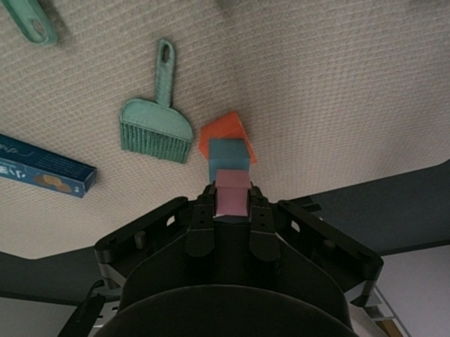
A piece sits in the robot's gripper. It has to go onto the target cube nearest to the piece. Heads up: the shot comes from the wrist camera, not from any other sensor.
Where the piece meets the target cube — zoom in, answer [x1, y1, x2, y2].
[180, 130, 280, 230]
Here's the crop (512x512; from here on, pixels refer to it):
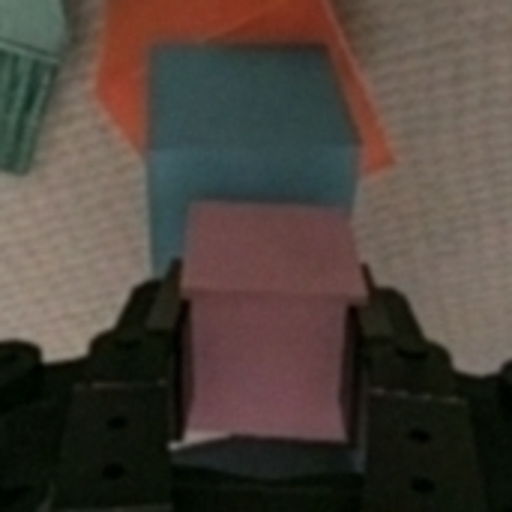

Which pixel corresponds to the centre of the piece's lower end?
(267, 270)

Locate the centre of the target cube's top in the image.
(250, 229)

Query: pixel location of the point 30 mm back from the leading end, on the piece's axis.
(265, 351)

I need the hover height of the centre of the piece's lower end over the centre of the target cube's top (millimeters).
15 mm

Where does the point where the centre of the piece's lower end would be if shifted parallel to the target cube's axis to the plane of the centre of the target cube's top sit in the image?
(260, 227)

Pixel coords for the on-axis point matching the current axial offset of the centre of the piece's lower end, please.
(256, 272)

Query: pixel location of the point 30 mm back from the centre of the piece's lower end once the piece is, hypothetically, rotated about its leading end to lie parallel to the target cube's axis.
(283, 377)

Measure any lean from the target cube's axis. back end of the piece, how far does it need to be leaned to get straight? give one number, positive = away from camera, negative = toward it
+14.8°

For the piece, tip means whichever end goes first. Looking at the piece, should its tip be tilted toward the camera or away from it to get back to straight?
toward

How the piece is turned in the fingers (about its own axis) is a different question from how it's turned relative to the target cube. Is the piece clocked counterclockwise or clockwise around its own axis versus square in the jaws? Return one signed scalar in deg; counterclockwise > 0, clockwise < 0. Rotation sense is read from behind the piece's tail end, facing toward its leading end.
-0.2

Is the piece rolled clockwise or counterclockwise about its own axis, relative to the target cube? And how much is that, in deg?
Counterclockwise, 1.2°

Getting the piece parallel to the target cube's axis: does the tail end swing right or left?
Right

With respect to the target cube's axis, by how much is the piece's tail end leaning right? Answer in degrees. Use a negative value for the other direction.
-5.4
